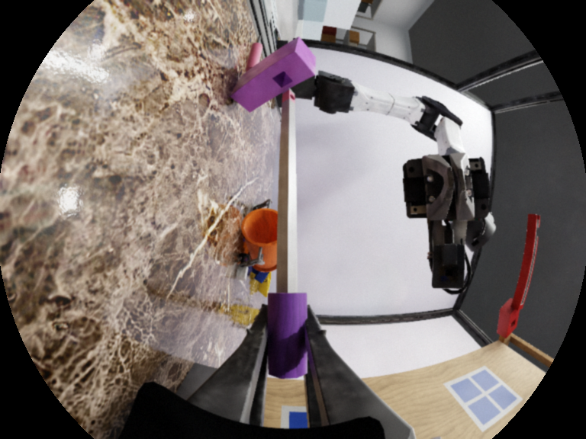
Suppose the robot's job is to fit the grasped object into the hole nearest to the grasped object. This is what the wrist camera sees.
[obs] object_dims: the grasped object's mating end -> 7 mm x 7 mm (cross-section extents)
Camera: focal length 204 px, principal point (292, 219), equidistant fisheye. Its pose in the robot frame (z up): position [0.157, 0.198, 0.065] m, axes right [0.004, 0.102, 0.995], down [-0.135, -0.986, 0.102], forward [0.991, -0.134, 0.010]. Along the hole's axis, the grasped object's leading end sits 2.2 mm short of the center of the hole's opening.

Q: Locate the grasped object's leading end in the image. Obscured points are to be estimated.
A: (288, 89)

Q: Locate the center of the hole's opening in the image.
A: (282, 79)

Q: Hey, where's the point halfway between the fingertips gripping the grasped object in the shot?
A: (286, 313)

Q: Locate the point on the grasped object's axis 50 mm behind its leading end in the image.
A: (288, 130)

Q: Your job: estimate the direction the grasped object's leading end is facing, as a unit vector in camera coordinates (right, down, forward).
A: [0.00, -0.93, 0.36]

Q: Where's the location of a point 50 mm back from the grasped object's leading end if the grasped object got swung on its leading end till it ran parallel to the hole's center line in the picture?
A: (280, 130)

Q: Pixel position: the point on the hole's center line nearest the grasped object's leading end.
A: (282, 80)

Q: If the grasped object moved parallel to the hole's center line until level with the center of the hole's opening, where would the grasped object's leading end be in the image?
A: (289, 88)

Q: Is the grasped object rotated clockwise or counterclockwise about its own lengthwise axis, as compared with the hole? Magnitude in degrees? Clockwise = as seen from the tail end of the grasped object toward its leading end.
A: Unclear from this view: probably between 18 deg clockwise and 15 deg counterclockwise. A closer look or another angle would help.

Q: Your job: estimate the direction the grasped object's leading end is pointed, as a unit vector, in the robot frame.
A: [0.48, 0.87, -0.10]

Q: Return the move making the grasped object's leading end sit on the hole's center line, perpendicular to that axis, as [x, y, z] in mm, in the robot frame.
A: [-7.1, 3.9, -5.3]

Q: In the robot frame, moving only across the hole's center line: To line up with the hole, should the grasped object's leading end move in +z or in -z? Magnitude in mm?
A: -z, 5.3 mm

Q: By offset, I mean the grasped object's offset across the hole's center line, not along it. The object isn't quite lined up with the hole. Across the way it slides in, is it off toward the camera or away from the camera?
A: away

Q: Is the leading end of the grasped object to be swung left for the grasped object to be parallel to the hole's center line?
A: No

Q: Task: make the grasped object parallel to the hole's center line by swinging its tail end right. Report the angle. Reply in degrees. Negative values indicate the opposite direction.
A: -5

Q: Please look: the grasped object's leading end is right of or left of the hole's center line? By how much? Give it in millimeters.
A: Right, 6.6 mm

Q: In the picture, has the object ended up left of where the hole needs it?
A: No
